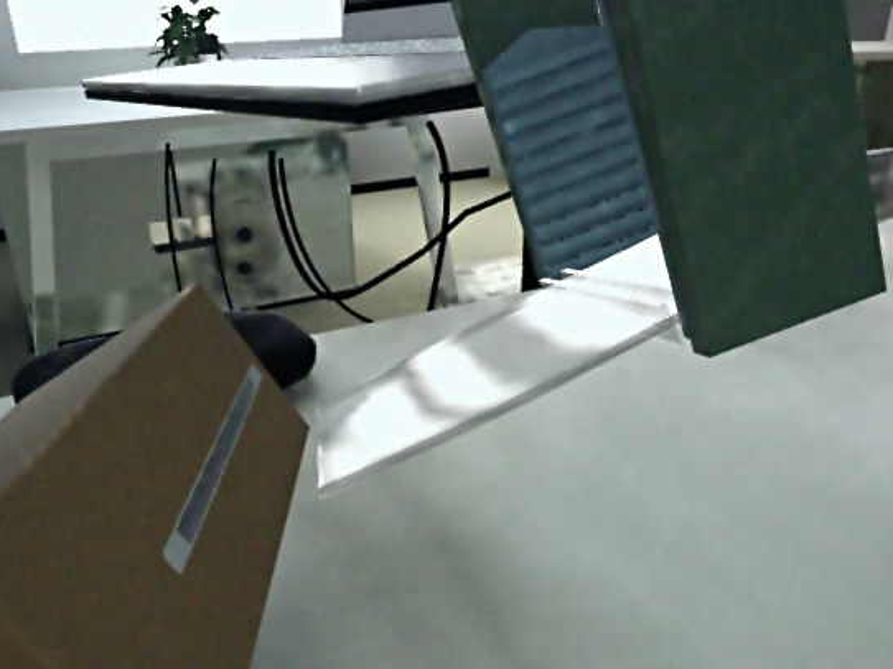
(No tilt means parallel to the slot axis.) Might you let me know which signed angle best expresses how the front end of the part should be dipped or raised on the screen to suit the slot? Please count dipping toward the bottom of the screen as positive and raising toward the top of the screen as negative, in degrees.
+4°
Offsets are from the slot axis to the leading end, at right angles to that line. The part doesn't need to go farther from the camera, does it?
No, it doesn't.
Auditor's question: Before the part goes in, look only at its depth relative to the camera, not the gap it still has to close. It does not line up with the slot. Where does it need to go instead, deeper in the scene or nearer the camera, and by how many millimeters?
Nearer the camera, 1.5 mm
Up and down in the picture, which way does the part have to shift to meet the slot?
Up
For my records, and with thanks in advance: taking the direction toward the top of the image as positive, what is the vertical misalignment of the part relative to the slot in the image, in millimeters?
-7.6 mm
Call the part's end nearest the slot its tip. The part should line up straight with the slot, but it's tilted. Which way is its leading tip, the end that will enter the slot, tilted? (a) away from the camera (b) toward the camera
b
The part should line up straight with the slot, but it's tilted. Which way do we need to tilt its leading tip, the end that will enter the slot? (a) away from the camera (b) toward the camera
a
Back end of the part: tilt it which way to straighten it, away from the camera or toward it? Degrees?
Toward the camera, 14°
